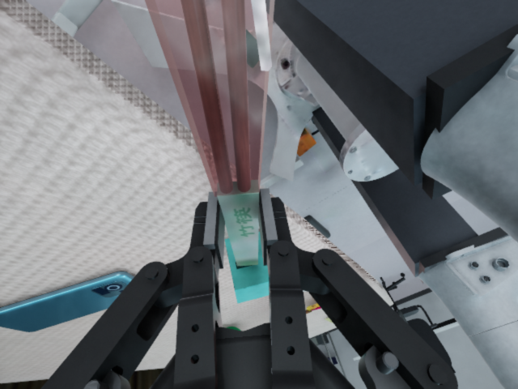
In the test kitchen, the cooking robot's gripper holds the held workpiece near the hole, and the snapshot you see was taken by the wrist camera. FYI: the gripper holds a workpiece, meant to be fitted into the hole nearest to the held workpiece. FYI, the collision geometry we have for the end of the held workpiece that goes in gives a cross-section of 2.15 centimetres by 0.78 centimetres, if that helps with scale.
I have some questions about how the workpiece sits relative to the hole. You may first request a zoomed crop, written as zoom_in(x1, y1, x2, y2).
zoom_in(190, 180, 290, 280)
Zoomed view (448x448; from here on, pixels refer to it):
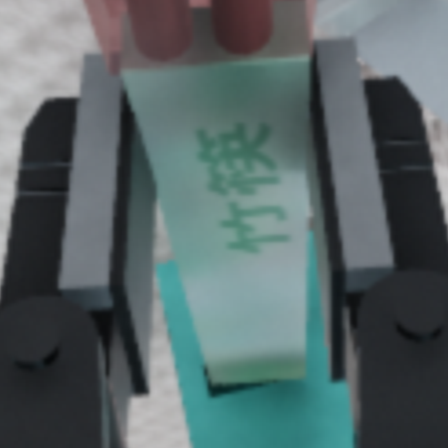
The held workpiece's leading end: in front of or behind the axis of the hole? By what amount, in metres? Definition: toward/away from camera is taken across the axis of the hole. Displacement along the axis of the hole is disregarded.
0.0003 m in front
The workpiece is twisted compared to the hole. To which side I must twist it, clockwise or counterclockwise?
Counterclockwise
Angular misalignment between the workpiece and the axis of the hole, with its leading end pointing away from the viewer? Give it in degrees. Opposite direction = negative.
12
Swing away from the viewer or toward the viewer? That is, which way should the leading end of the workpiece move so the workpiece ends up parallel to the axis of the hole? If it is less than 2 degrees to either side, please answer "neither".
toward
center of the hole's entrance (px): (253, 369)
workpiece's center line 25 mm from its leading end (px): (253, 337)
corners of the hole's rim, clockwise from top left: (202, 364), (295, 342), (304, 375), (209, 398)
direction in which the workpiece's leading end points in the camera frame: [-0.01, 0.46, 0.89]
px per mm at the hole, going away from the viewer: 4.0
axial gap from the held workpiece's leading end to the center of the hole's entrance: 0.0030 m
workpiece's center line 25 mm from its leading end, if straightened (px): (253, 315)
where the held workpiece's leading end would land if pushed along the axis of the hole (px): (258, 370)
